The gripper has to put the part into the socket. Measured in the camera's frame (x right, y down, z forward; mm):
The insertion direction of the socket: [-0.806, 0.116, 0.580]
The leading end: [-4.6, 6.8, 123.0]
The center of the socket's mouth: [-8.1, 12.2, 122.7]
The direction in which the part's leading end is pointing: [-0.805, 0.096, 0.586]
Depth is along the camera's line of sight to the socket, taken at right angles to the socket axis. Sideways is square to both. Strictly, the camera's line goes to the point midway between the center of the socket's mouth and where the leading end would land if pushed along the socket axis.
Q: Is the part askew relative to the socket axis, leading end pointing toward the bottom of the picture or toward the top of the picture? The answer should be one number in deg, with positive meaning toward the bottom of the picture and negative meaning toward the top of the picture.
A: -1
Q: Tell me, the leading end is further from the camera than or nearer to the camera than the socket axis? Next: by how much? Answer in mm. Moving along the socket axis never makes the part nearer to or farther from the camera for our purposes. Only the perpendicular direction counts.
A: further, 2.3 mm
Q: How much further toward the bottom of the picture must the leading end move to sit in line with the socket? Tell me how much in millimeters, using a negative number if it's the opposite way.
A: 5.0
